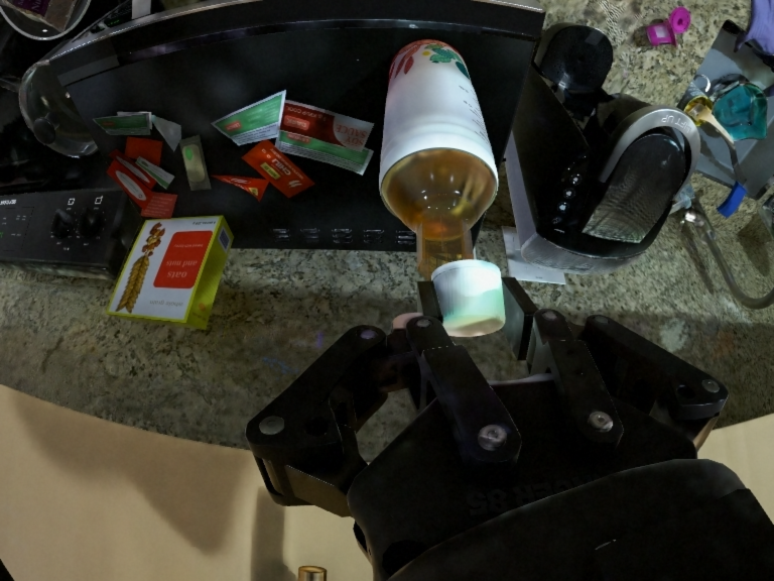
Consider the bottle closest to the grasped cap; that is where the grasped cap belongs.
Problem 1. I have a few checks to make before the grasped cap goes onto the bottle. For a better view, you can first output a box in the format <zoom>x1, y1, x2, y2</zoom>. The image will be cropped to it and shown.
<zoom>380, 190, 550, 360</zoom>
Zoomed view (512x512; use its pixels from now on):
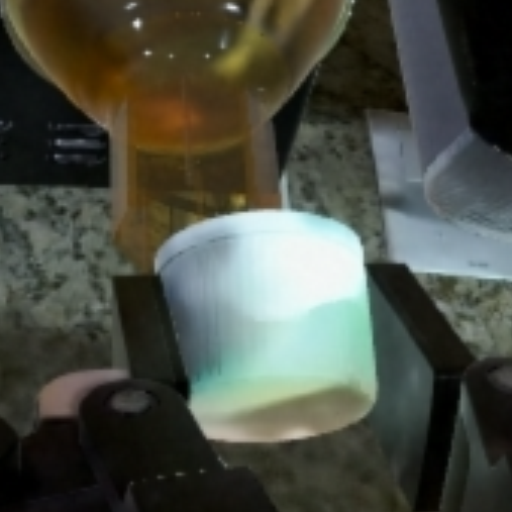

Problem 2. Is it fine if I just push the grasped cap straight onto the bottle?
No. Tilt the grasped cap's back end 6 degrees closer to the camera, pivoting on its leading end. Move the grasped cap 9.0 mm left. Then guide it straight on.
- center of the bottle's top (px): (197, 236)
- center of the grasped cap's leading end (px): (258, 258)
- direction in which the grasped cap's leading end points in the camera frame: [0.03, -0.91, 0.41]
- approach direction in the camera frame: [0.03, -0.86, 0.51]
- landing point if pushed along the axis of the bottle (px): (255, 232)
